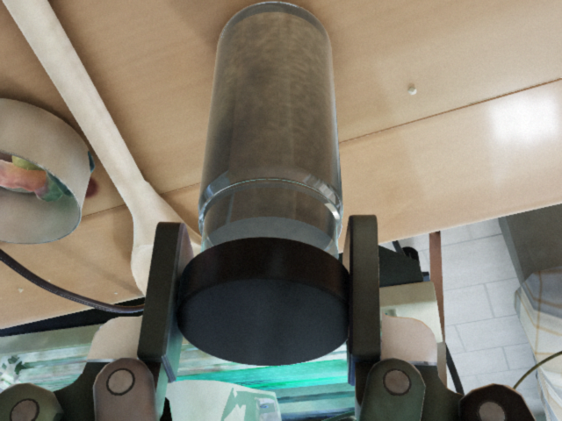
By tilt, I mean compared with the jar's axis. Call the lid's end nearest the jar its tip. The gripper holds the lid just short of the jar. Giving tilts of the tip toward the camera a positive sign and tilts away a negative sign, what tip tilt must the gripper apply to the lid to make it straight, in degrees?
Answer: +3°
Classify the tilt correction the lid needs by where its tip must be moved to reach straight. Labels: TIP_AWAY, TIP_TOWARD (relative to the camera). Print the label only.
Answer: TIP_TOWARD
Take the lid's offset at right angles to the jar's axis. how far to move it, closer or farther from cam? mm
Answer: closer, 2 mm
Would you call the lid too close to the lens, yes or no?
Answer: No
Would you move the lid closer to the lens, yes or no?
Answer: Yes
